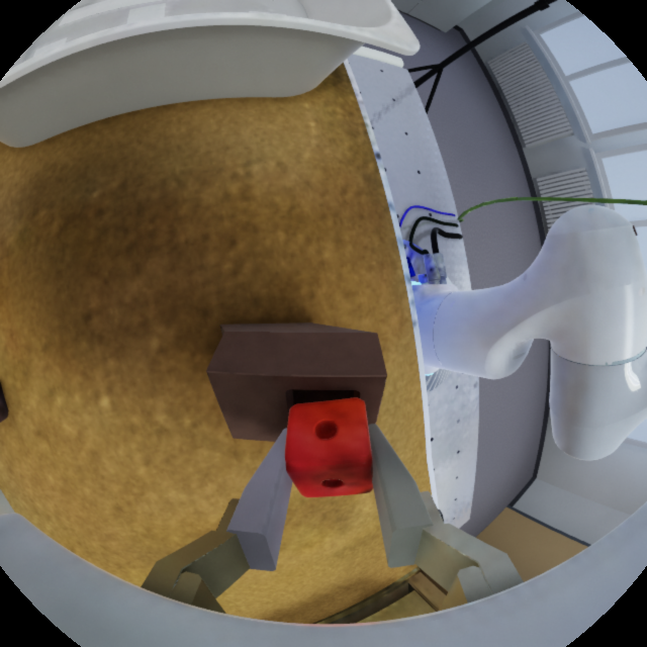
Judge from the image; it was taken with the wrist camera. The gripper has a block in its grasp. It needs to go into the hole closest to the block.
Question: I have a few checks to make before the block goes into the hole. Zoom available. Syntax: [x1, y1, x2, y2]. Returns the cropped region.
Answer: [220, 350, 400, 530]
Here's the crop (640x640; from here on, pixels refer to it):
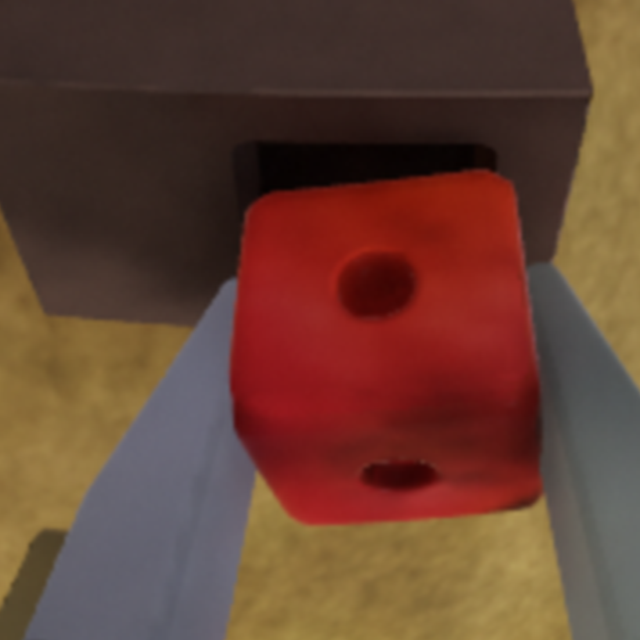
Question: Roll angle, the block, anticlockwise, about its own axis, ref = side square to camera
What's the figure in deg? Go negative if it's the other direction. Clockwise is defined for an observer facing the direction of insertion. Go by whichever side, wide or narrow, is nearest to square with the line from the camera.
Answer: +8
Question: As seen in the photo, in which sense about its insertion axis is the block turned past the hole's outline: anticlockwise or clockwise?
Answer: anticlockwise
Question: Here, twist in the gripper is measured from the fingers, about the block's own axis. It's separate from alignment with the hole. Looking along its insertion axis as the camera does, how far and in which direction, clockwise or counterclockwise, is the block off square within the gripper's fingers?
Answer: It's 6° counterclockwise off square in the fingers.
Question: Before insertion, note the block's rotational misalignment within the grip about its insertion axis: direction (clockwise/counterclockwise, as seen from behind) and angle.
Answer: Counterclockwise, 6°
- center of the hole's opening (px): (364, 225)
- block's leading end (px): (394, 252)
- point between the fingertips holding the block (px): (394, 329)
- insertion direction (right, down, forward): [0.01, -0.56, 0.83]
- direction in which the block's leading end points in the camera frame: [0.00, -0.55, 0.84]
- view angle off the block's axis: 53°
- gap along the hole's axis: 5 mm
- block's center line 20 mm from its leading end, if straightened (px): (395, 379)
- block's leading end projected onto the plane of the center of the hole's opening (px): (394, 224)
